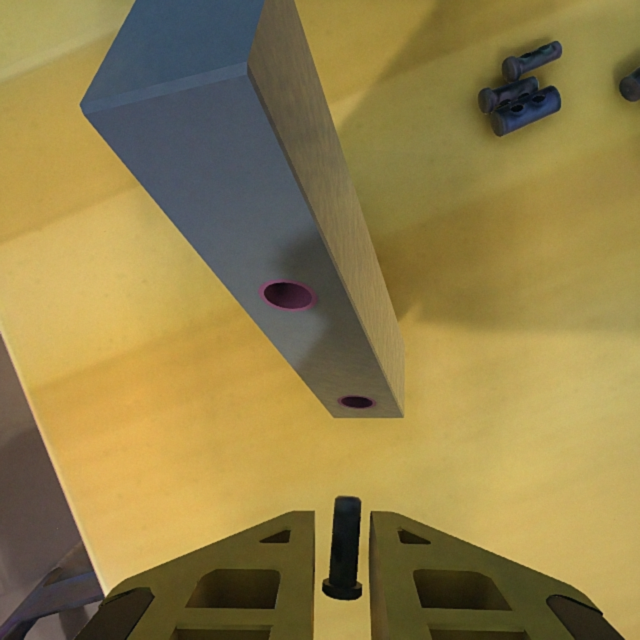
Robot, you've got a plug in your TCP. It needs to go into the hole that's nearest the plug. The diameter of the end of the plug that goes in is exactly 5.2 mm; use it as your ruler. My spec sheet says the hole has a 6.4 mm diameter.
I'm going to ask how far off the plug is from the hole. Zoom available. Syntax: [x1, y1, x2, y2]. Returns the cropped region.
[210, 300, 520, 610]
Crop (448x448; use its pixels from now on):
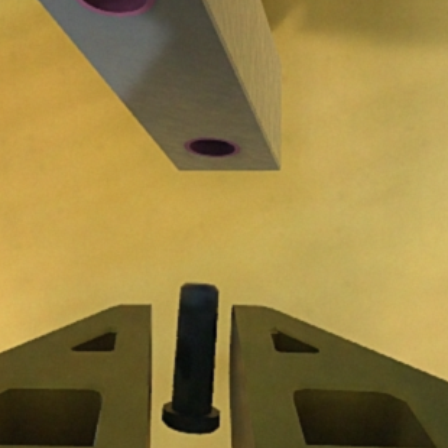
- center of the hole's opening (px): (212, 147)
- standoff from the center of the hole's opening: 17.3 mm
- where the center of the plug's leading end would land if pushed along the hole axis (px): (207, 158)

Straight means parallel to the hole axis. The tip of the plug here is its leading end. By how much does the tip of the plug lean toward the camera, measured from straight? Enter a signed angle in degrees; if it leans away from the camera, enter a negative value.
14°

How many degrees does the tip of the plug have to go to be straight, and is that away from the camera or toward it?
14°, away from the camera
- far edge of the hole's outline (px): (211, 155)
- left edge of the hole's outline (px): (189, 146)
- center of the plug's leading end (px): (200, 284)

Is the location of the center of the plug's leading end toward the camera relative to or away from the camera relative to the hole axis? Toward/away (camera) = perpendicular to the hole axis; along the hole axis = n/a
away

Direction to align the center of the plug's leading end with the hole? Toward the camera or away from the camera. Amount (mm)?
4.4 mm toward
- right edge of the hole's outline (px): (235, 149)
